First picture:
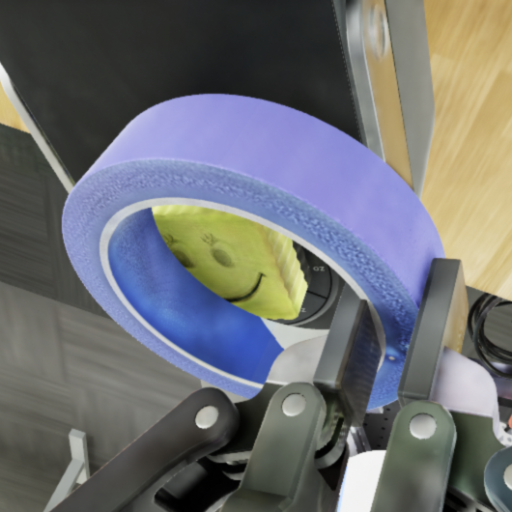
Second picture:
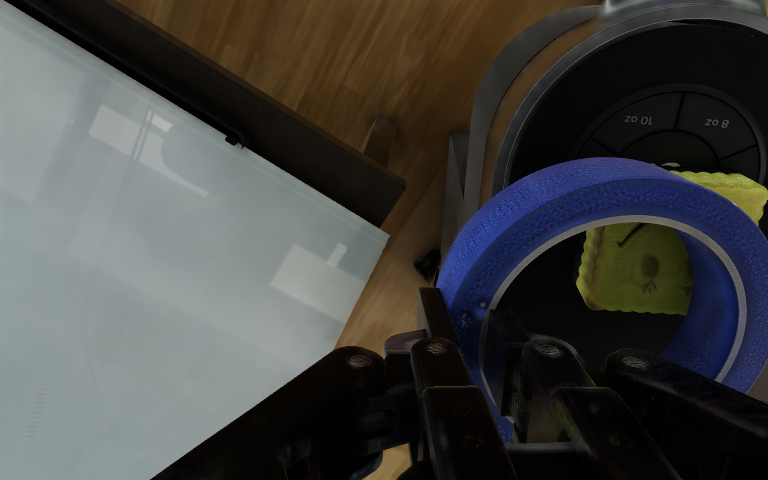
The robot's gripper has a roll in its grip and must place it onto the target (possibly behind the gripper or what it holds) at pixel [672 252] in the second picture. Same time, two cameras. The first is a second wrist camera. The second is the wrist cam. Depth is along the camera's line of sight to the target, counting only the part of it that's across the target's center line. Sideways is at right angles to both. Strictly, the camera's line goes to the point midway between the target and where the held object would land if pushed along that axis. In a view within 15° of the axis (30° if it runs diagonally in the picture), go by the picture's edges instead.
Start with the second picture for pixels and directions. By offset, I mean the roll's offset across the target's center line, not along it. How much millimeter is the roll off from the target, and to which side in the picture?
34 mm to the left

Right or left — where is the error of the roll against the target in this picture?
Left

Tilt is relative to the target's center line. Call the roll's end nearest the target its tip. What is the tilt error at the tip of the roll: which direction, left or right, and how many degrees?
Left, 6°
